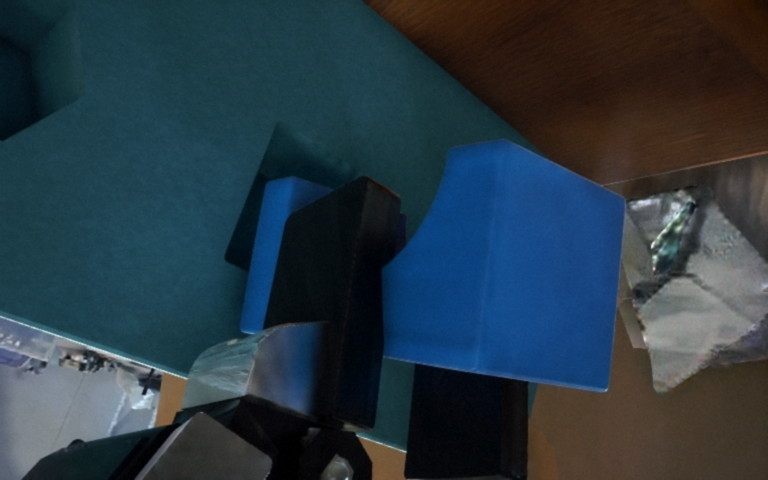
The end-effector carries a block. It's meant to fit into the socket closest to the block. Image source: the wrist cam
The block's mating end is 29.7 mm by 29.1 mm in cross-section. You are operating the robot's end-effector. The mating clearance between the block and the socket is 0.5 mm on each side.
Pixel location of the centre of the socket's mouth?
[311, 220]
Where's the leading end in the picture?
[313, 269]
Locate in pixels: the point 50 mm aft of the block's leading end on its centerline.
[502, 270]
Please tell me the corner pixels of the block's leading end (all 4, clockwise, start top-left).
[264, 180], [379, 217], [357, 350], [236, 331]
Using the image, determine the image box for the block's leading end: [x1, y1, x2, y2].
[236, 180, 379, 350]
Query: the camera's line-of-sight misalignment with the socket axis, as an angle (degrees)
33.5°
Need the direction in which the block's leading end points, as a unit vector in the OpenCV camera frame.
[-0.63, 0.03, 0.77]
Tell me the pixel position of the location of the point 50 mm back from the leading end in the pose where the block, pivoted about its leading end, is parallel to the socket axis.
[503, 271]
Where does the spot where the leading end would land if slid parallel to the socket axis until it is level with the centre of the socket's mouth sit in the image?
[309, 269]
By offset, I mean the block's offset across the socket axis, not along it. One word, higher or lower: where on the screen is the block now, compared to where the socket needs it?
lower
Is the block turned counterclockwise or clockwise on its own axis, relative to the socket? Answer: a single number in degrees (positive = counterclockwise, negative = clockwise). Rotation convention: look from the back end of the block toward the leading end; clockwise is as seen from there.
11.4
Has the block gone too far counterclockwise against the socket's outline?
Yes
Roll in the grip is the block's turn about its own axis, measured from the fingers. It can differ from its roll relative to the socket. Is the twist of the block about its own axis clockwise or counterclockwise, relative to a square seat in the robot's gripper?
Counterclockwise
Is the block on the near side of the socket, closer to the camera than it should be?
Yes
